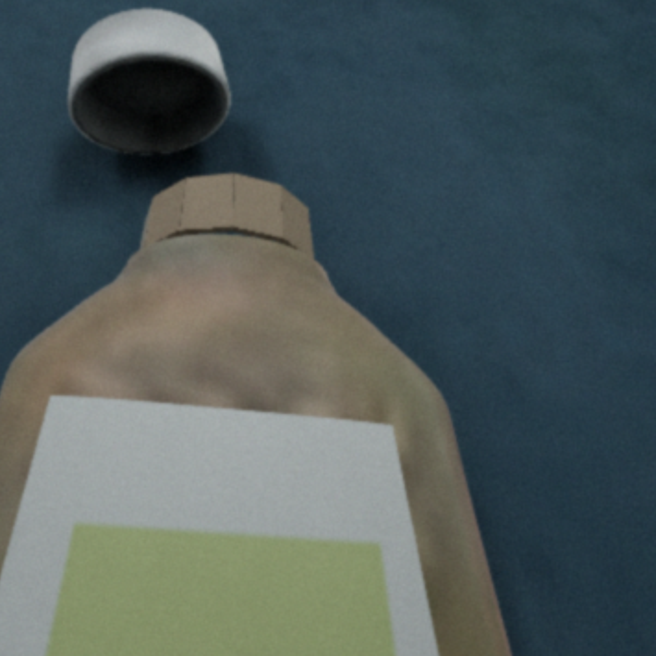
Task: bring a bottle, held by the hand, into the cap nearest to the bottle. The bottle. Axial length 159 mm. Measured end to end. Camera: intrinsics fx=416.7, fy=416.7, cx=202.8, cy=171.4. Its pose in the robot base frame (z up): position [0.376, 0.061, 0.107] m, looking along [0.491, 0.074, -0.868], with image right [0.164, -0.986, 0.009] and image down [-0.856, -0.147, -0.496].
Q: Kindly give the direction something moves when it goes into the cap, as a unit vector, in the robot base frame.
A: [0.96, 0.29, 0.00]

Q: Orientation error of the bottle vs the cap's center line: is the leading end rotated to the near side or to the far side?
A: far side

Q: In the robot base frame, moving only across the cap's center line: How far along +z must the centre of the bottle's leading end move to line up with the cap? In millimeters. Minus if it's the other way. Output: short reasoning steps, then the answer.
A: Move right ≈ -14.3 mm, along [0.29, -0.96, 0.04]
Move to the far side ≈ 1.4 mm, along [0.01, -0.03, -1.00]
z: -14.3 × 0.04 + 1.4 × -1.0 = -2.0 mm
So: -2.0

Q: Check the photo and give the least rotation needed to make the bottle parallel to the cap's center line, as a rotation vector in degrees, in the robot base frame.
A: [3, -11, 11]

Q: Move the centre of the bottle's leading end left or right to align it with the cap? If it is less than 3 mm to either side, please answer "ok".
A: left

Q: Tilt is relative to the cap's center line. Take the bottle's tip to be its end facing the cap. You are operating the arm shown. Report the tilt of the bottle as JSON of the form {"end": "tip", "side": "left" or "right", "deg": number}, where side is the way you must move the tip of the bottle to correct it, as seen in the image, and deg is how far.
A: {"end": "tip", "side": "left", "deg": 11}

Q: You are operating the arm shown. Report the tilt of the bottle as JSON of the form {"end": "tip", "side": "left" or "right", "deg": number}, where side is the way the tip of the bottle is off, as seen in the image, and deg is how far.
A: {"end": "tip", "side": "right", "deg": 11}

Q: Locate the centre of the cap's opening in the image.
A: (151, 112)

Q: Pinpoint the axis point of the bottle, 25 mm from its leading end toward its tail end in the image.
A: (222, 345)

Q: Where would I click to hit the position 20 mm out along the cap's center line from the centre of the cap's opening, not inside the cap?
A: (157, 179)

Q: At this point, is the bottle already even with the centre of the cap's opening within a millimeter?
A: no

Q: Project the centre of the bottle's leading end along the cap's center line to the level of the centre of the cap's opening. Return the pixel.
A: (206, 102)

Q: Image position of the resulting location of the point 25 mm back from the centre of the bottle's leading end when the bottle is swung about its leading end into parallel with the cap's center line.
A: (247, 350)
